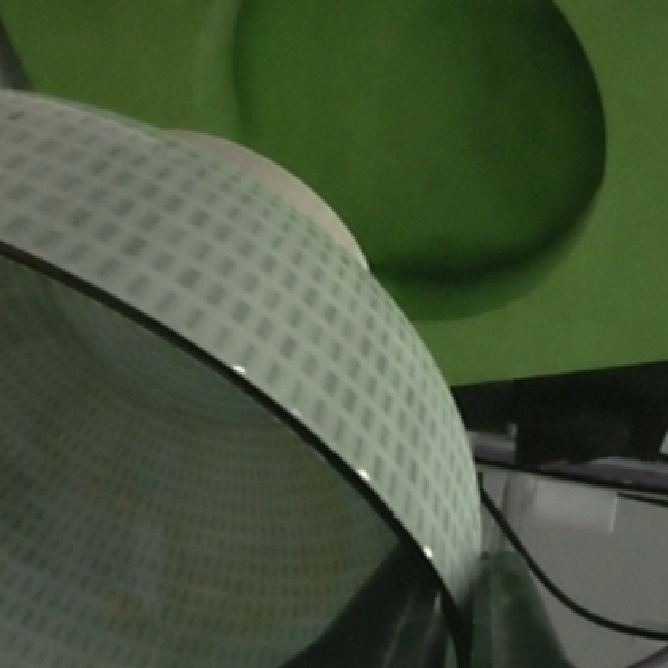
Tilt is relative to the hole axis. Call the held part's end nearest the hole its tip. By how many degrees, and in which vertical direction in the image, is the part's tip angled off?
13° up

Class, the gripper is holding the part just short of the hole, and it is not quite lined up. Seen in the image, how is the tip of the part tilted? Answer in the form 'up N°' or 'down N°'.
up 13°

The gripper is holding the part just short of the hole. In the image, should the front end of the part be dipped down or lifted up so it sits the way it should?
down

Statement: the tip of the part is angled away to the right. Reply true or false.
true

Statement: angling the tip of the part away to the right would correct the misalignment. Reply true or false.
false

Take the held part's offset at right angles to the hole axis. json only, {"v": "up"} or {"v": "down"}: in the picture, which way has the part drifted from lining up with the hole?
{"v": "up"}

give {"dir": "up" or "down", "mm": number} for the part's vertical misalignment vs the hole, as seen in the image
{"dir": "up", "mm": 1.6}

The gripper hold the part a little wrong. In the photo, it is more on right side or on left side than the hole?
Left side

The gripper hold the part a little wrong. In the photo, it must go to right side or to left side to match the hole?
Right side

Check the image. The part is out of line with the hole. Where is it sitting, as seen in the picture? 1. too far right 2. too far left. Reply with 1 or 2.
2
